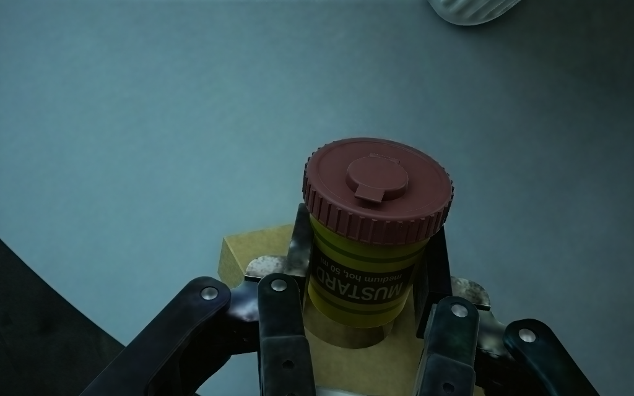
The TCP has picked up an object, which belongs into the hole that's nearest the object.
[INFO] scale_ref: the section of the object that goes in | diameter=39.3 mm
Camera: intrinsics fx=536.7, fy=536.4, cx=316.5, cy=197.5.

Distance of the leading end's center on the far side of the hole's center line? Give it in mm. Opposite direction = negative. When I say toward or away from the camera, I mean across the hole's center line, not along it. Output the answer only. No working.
2.3
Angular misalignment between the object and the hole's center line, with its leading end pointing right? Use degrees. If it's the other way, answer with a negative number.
8
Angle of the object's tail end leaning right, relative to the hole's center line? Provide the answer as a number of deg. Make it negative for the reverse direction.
-8
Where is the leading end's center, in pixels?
(356, 291)
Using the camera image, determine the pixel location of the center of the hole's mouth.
(343, 304)
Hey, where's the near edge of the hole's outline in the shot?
(327, 343)
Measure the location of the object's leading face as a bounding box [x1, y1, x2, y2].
[307, 257, 404, 329]
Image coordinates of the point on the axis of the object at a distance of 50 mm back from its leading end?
(377, 184)
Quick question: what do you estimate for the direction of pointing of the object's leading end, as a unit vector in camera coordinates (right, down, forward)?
[-0.10, 0.80, 0.59]
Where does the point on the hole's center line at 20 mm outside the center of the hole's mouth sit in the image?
(357, 268)
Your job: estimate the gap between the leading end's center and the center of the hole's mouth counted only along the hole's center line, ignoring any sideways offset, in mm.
6.9 mm
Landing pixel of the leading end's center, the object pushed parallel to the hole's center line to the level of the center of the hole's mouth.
(351, 302)
